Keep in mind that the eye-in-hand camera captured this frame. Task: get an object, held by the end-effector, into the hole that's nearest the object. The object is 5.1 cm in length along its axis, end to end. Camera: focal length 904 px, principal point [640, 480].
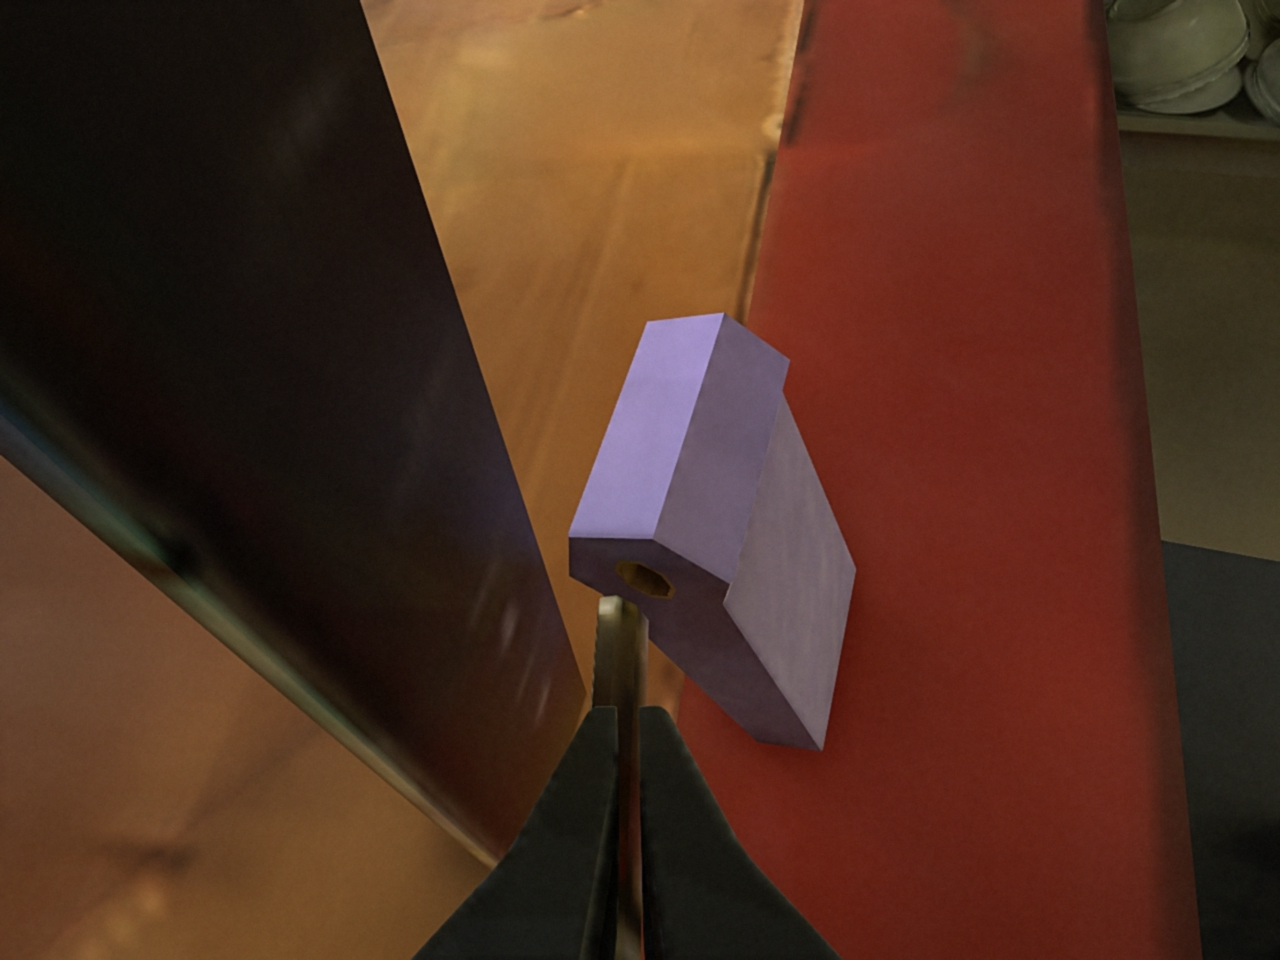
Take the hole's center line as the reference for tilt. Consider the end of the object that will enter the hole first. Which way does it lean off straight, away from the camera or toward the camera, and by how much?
Away from the camera, 18°
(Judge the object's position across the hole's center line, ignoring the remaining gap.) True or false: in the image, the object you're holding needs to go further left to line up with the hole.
False
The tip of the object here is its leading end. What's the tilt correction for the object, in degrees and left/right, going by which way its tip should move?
12° right
